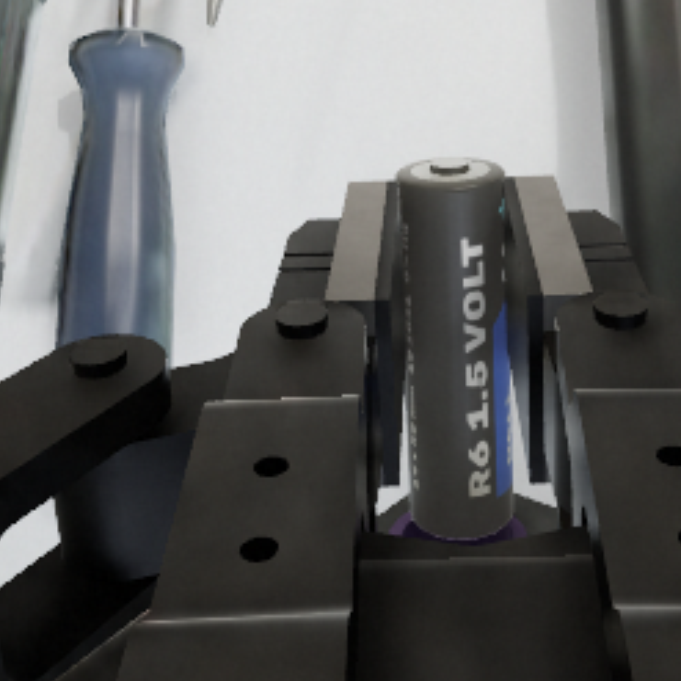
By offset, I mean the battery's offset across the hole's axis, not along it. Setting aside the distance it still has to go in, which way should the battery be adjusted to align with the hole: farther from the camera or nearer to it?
Nearer

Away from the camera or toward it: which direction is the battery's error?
Away from the camera.

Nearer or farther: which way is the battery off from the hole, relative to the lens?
Farther

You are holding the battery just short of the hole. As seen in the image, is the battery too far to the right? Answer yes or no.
Yes

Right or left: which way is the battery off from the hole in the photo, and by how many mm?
Right, 0.7 mm

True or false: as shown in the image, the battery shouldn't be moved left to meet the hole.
False
